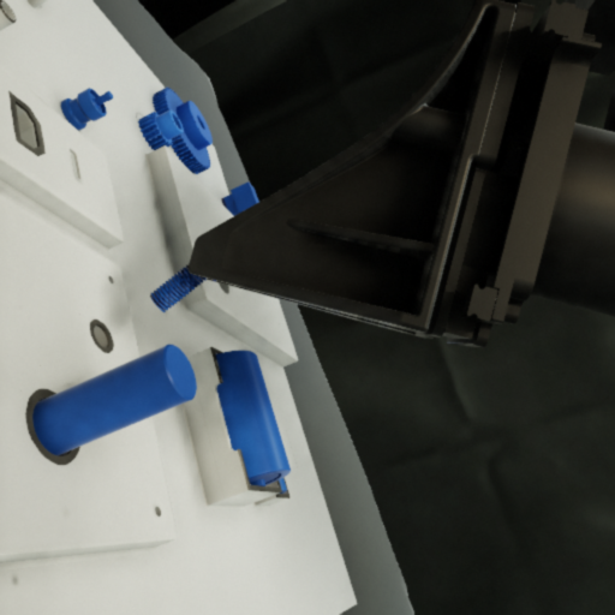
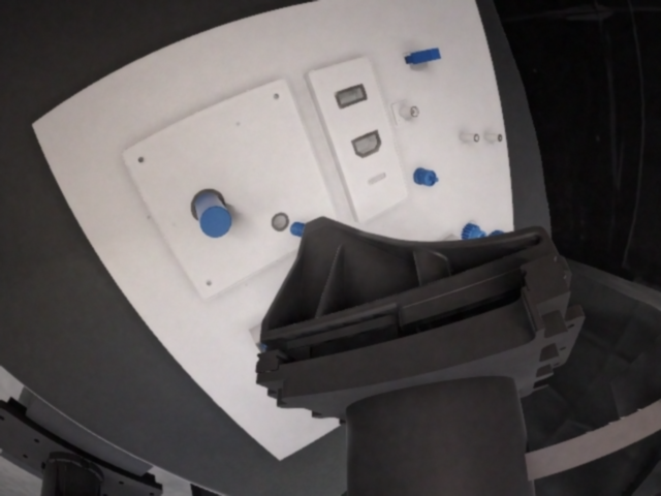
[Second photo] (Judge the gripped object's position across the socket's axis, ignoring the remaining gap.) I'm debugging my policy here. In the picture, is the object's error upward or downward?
Upward
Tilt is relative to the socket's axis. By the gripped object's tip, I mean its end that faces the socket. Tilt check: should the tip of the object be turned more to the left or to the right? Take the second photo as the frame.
right
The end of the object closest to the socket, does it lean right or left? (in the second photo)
It leans left.
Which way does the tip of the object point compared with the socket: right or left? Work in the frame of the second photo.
Left
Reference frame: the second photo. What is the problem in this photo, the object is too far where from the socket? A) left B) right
B
